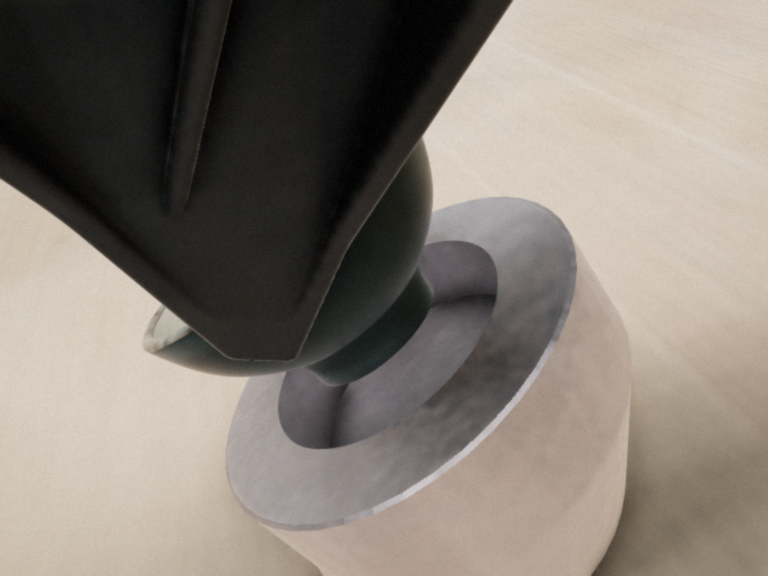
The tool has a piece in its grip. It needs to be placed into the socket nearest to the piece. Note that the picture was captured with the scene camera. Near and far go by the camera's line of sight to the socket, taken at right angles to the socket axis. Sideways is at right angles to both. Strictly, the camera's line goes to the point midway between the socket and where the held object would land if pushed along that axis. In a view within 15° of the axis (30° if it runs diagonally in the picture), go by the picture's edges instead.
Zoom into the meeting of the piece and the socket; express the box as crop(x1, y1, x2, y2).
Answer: crop(180, 110, 630, 560)
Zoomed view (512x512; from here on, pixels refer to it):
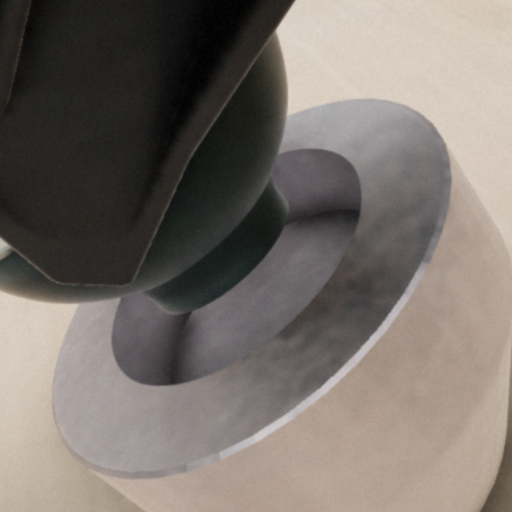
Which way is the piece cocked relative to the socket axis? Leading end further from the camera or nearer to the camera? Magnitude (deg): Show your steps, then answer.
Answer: If it were straight, the piece would be seen about 61° from end-on
It's seen about 67° from end-on
Its rear end leans 67 - 61 = 6° further from the camera, so its leading end points nearer to the camera
So: Nearer, 6 deg
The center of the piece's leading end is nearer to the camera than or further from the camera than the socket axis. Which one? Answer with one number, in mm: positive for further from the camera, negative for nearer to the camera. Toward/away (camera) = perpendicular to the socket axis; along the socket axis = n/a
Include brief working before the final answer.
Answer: Leading end at (220, 250), socket at (227, 254)
Gap along the axis ≈ 4.8 mm
Pushed straight in, it lands at (234, 265)
Its miss has a component of 12.7 px nearer to the camera
Scale that way ≈ 2.36 px/mm
Offset = 12.7 / 2.36 = 5.4 mm
So: -5.4
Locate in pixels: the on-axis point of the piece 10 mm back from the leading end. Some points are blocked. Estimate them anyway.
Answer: (190, 215)
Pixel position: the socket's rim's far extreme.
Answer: (185, 208)
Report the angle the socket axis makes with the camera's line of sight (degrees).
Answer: 61 deg
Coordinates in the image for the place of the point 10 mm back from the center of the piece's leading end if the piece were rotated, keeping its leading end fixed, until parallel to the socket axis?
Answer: (191, 217)
